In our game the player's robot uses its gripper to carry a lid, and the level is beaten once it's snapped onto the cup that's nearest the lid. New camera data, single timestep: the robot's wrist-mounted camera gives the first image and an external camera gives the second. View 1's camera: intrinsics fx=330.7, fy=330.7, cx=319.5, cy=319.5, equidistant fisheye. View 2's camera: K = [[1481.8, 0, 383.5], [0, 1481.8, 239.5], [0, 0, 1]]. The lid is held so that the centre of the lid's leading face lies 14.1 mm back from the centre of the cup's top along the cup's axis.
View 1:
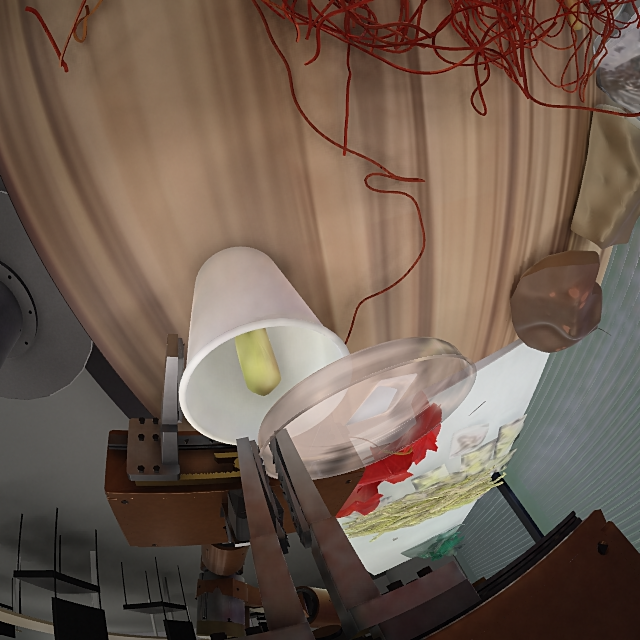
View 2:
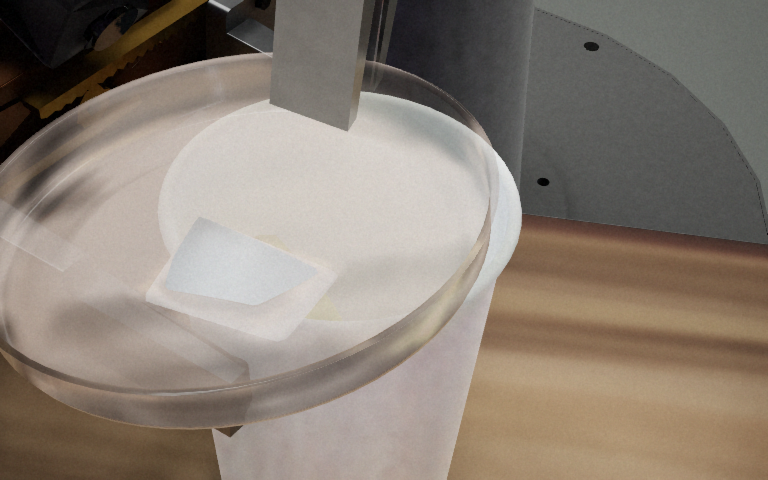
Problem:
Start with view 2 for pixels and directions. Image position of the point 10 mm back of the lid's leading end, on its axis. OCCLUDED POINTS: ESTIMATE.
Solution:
[228, 204]
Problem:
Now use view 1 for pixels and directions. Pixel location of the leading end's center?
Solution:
[363, 409]
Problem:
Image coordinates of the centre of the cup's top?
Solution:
[270, 395]
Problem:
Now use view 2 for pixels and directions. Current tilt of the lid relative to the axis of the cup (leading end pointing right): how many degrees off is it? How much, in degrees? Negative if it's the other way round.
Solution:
9
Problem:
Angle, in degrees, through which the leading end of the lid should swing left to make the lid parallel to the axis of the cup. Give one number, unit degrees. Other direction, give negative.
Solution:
9
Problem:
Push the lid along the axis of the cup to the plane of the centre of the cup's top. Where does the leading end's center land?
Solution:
[241, 306]
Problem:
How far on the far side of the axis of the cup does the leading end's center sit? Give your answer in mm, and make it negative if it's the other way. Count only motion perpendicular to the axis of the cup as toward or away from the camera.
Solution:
-29.5
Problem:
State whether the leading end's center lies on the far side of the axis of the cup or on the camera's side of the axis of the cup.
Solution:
camera's side
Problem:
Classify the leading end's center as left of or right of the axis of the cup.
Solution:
left
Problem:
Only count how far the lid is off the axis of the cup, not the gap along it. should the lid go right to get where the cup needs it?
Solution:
yes
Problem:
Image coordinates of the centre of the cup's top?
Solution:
[341, 197]
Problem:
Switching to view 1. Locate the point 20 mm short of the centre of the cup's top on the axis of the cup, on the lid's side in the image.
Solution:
[283, 435]
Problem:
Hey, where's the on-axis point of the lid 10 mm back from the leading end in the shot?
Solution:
[373, 430]
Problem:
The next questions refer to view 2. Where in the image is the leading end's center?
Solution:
[239, 249]
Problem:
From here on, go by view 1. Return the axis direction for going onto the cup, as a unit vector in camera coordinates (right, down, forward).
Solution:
[-0.34, -0.56, 0.76]
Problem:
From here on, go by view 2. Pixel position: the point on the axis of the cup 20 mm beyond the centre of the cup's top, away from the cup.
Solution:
[343, 116]
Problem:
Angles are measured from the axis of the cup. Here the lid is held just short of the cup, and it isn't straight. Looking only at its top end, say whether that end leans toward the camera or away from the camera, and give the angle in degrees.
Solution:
Away from the camera, 4°
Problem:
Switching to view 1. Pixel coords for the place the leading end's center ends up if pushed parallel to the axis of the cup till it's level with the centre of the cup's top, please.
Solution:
[350, 385]
